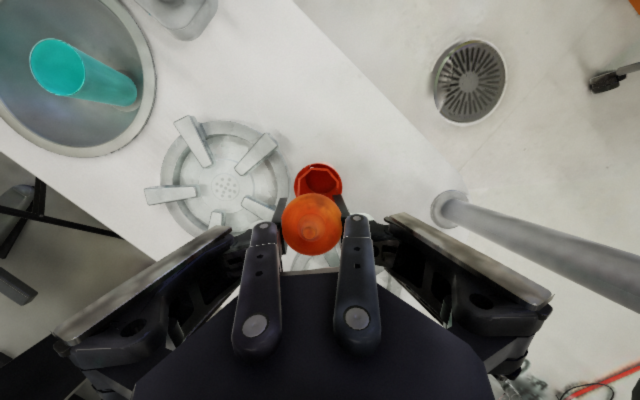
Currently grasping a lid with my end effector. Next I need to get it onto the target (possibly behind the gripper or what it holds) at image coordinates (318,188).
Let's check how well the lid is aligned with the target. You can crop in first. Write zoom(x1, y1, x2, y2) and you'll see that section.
zoom(240, 120, 380, 260)
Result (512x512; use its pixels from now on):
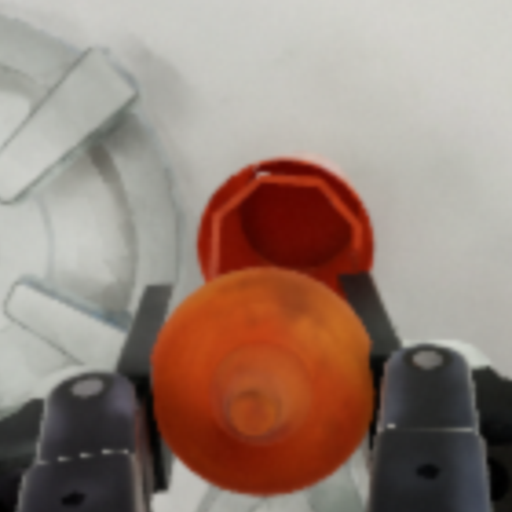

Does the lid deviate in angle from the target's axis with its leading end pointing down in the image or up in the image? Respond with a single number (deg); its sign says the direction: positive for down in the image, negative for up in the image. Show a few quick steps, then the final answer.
Leading end at [263, 381]
20 mm back along its center line: [263, 401]
If it were straight, that would be at [262, 427]
The difference has a component of 25.1 px up in the image
At about 7.35 px/mm, that's 25.1 / 7.35 = 3.4 mm
Its rear end leans asin(3.4 / 20) = 10° that way, so its leading end points down in the image
So: 10

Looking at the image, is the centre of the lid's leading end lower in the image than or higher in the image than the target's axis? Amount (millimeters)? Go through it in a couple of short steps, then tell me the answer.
Leading end at [263, 381], target at [285, 251]
Gap along the axis ≈ 26.9 mm
Pushed straight on, it lands at [264, 338]
Its miss has a component of 87.2 px down in the image
Scale that way ≈ 5.24 px/mm
Offset = 87.2 / 5.24 = 16.6 mm
So: 16.6 mm lower
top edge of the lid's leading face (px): [262, 267]
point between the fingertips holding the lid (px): [262, 326]
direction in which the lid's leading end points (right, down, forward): [-0.04, -0.02, 1.00]
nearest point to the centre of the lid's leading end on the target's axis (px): [289, 275]
